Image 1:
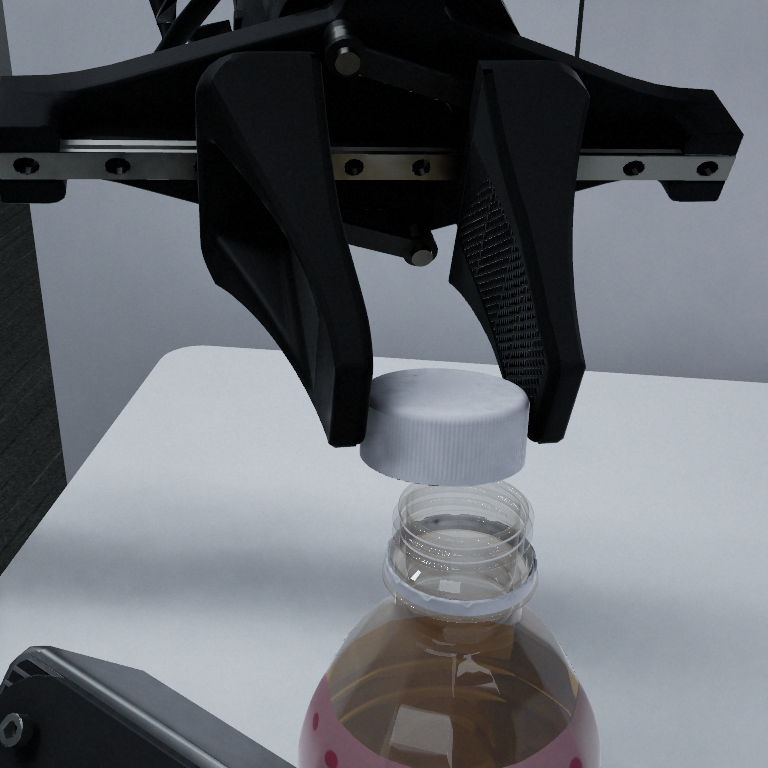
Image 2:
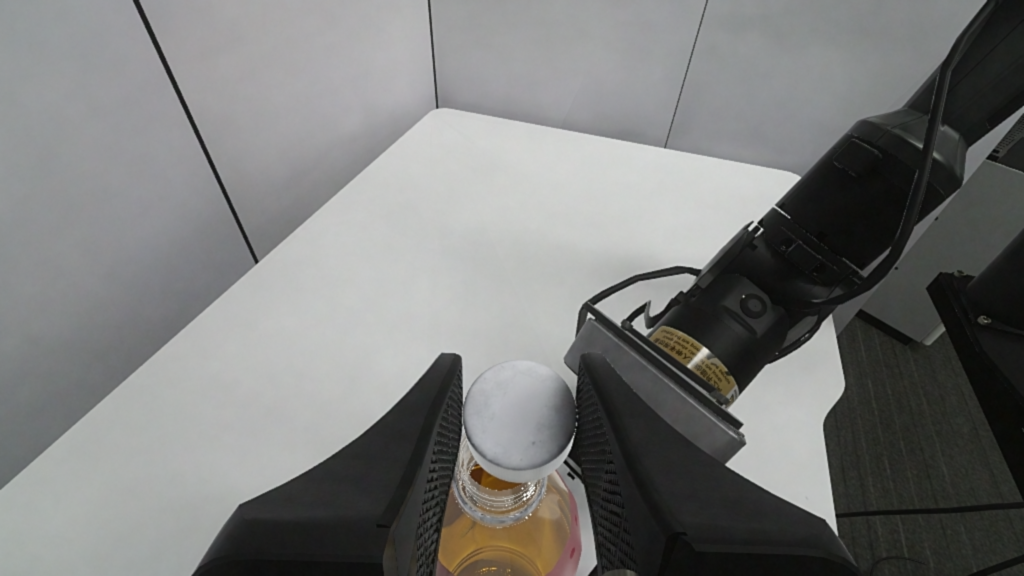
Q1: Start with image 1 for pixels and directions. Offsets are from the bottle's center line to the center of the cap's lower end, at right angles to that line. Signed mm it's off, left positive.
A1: 4.7 mm
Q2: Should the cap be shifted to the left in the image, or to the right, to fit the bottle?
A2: It should be shifted to the right.
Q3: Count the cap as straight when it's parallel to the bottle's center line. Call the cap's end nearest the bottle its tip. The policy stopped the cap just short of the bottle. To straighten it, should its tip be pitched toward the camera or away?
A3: Its tip should be pitched away from the camera.
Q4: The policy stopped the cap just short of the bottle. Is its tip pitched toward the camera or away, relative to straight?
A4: Its tip is pitched toward the camera.
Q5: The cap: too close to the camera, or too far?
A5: Too close
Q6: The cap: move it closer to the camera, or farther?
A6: Farther
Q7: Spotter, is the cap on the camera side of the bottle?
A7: Yes
